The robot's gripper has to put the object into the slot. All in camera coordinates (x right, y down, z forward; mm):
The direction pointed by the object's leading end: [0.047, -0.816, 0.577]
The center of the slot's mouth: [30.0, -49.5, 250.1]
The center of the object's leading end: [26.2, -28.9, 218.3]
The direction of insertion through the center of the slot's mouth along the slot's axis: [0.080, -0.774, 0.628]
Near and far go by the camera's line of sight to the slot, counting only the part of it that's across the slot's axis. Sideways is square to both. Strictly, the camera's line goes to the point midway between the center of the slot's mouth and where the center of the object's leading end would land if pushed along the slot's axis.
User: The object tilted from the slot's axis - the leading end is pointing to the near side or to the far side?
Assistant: near side

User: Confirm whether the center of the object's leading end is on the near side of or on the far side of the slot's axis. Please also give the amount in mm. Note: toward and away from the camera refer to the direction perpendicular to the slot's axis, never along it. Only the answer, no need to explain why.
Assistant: 11.8 mm to the near side

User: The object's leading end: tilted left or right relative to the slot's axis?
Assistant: left
